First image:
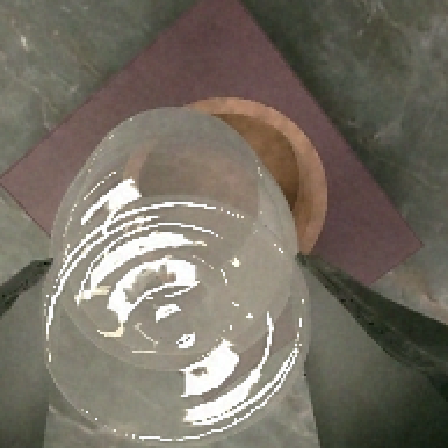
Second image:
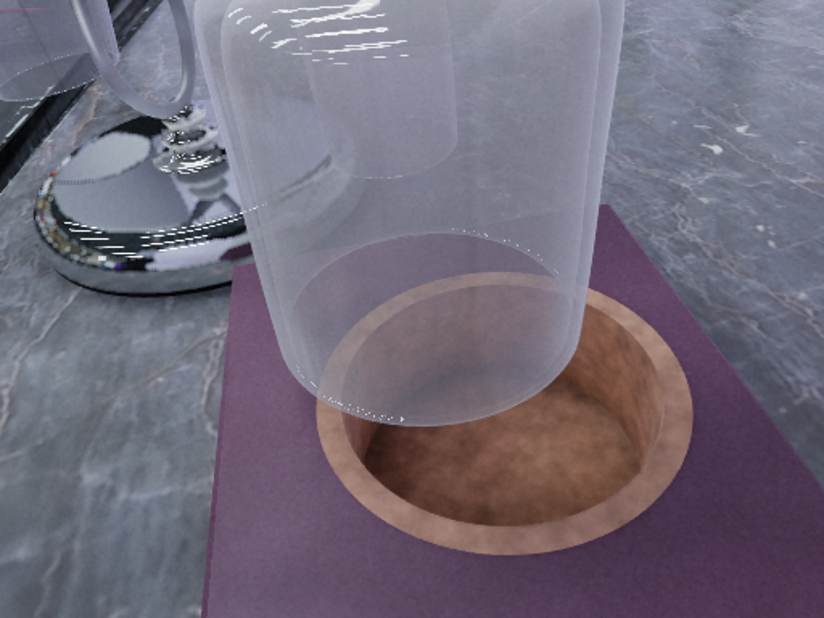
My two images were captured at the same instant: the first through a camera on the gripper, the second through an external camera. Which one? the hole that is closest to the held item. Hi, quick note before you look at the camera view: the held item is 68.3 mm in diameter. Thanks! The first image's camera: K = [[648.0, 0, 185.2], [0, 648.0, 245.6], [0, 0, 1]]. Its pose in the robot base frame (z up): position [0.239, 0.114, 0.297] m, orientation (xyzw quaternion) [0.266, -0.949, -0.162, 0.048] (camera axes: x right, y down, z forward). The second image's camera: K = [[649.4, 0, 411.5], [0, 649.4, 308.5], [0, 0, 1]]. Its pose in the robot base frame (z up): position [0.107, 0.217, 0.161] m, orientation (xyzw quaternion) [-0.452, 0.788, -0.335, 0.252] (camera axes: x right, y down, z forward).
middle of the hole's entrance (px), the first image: (223,203)
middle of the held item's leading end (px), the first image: (173,199)
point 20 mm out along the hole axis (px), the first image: (226,218)
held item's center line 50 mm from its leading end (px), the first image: (174,240)
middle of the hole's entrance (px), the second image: (497,383)
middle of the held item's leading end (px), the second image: (428,311)
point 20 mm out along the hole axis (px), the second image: (496,315)
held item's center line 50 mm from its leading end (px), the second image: (414,97)
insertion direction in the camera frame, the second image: [0.09, 0.76, 0.65]
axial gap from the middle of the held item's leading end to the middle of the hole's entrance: 11 mm
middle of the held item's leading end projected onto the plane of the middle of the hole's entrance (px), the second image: (431,345)
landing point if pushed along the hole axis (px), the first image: (174,192)

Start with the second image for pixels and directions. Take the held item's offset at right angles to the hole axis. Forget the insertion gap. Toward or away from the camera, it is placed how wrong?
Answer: Too far away from the camera

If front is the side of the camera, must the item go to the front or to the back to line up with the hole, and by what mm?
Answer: To the front, 13 mm.

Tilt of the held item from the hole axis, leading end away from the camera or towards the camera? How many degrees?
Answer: towards, 1°

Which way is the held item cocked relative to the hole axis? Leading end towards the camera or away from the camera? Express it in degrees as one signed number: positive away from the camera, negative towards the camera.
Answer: -1

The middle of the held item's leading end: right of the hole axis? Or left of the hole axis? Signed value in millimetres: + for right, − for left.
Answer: -14
